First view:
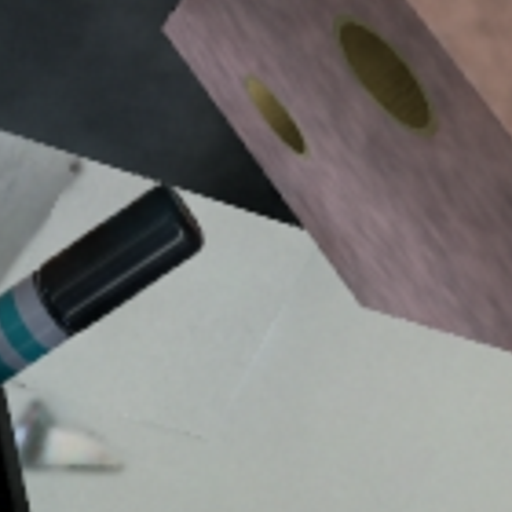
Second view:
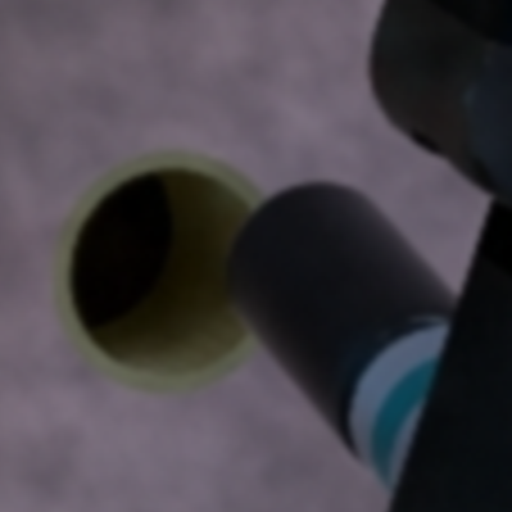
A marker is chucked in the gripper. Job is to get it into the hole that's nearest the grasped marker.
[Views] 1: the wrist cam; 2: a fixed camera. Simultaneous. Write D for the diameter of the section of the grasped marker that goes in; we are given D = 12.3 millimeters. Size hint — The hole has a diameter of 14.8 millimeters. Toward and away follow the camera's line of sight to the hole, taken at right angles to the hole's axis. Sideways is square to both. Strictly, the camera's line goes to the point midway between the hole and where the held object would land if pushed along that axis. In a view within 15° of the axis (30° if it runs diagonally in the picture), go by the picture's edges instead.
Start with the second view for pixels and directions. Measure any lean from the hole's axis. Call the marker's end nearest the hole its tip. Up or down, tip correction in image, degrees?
Down 13°

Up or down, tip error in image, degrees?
Up 13°

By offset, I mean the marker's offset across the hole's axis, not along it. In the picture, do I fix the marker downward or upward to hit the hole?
Fix it downward in the picture.

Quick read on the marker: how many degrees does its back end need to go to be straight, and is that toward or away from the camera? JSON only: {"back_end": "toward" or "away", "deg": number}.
{"back_end": "toward", "deg": 9}

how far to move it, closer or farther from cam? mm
closer, 1 mm
